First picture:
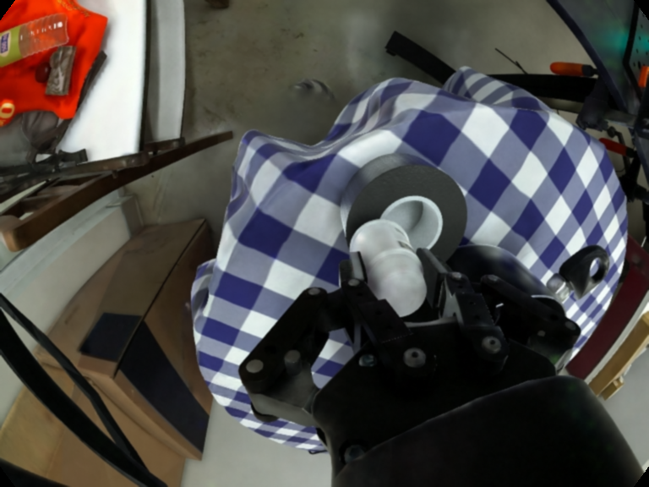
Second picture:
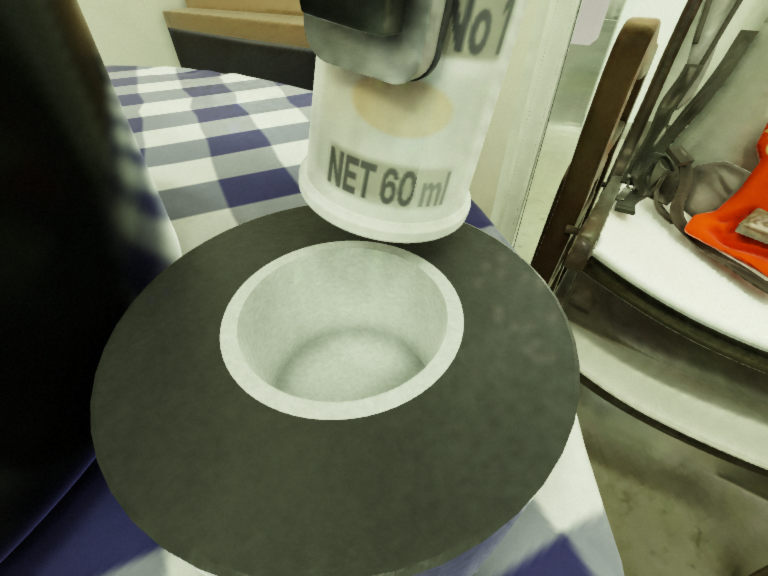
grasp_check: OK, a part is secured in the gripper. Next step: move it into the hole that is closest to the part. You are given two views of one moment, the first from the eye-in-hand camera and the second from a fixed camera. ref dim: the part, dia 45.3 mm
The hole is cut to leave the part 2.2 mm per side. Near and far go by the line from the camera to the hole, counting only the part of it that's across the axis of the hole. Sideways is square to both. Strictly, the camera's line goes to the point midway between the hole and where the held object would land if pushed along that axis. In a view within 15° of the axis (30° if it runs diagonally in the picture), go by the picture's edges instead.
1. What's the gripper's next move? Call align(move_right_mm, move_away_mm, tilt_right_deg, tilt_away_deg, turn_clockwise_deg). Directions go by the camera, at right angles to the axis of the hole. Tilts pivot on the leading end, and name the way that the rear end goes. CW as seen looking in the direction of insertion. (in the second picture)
align(-11.8, -27.6, -10, 3, 0)
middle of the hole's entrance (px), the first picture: [410, 229]
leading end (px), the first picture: [379, 248]
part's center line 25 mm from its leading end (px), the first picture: [385, 261]
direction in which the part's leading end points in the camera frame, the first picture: [0.02, -0.34, 0.94]
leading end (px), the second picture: [385, 191]
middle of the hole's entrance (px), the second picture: [344, 309]
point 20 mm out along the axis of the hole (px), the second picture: [336, 240]
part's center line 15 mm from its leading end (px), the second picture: [396, 135]
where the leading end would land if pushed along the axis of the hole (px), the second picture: [385, 240]
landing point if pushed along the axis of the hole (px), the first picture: [375, 237]

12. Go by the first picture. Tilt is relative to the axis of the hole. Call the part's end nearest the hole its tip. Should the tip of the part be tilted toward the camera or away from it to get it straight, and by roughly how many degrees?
Toward the camera, 10.3°

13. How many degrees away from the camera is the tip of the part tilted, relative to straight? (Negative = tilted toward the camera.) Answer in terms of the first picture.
10.3°
